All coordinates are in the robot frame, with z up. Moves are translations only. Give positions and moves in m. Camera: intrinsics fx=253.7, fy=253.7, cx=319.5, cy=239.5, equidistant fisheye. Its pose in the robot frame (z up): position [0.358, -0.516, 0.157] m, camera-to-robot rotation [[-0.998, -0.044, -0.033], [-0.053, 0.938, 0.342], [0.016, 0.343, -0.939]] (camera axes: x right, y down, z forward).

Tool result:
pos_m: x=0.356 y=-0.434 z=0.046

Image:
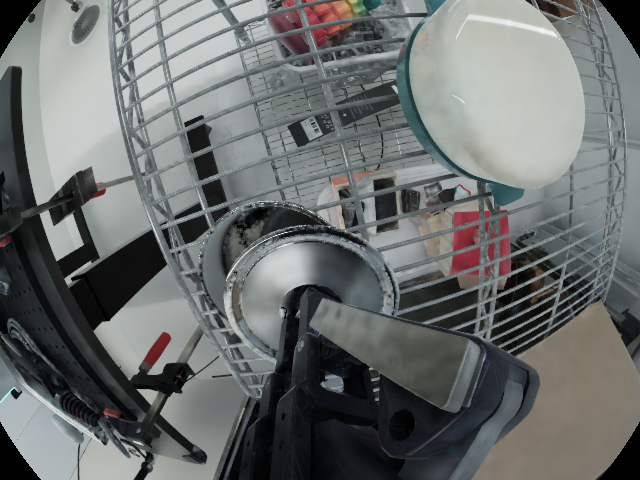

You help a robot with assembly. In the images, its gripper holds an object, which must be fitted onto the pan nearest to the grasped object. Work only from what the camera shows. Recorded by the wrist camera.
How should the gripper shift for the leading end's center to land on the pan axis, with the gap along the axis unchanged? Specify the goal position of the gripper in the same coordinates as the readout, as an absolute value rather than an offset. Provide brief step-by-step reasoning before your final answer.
Now at x=0.356 y=-0.434 z=0.046
Move by x=0.024 y=-0.006 z=0.000
x: 0.356 + 0.024 = 0.380
y: -0.434 - 0.006 = -0.440
z: 0.046 + 0.000 = 0.046
So: x=0.380 y=-0.440 z=0.046
